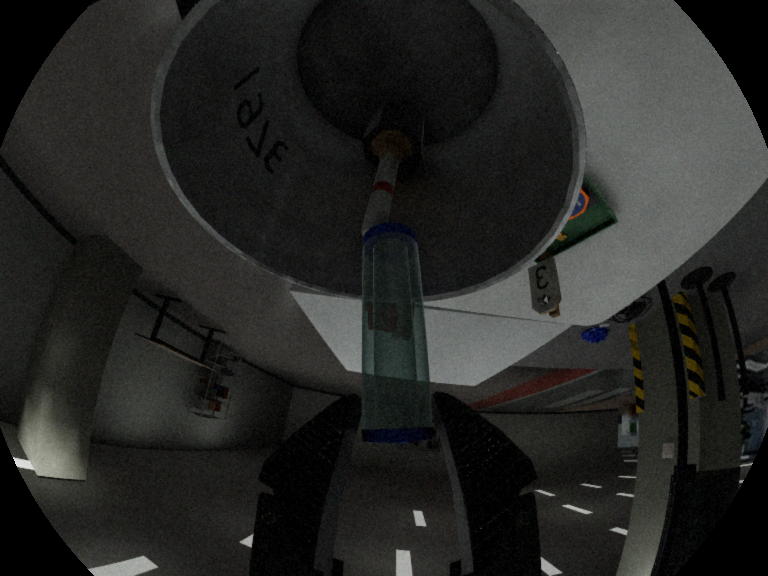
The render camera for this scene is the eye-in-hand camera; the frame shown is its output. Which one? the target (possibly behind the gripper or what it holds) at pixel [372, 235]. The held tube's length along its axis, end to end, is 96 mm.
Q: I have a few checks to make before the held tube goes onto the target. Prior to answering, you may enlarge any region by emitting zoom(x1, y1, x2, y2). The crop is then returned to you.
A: zoom(330, 220, 440, 330)
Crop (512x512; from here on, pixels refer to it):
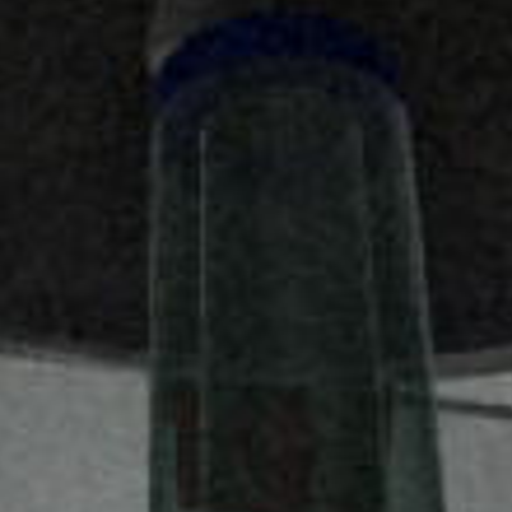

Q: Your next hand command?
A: Swing the held tube's back end 10° to the left, pivoting on its leading end. Move the held tube 9.4 mm to the left and 3.2 mm away from the viewer. Then push it straight on.

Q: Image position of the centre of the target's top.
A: [197, 72]

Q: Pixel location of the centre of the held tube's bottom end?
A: [278, 92]

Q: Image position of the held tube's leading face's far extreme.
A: [261, 164]

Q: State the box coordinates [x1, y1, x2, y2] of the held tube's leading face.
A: [152, 9, 404, 164]

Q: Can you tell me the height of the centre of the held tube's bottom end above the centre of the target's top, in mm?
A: 3.0 mm

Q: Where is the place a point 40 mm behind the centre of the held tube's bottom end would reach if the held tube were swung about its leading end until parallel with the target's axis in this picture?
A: [220, 421]

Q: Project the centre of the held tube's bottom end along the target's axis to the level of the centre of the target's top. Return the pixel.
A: [282, 72]
